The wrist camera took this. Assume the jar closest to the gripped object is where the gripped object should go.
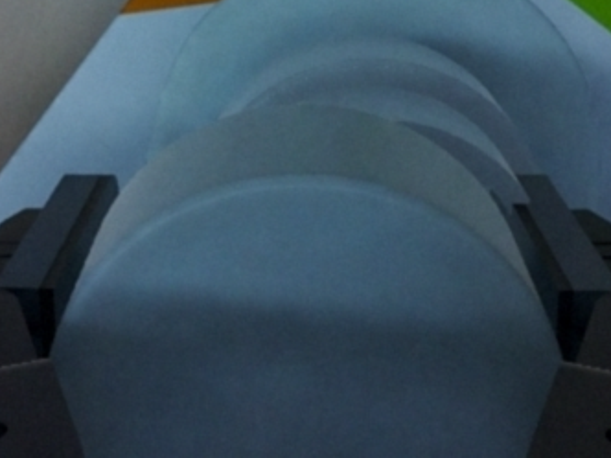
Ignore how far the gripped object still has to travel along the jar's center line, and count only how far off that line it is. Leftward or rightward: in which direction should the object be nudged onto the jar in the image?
Rightward

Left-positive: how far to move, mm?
-9.5 mm

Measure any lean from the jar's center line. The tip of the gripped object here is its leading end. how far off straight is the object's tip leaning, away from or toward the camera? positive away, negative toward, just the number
-3.8°

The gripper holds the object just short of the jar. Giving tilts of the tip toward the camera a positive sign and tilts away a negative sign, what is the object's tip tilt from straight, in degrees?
+3.8°
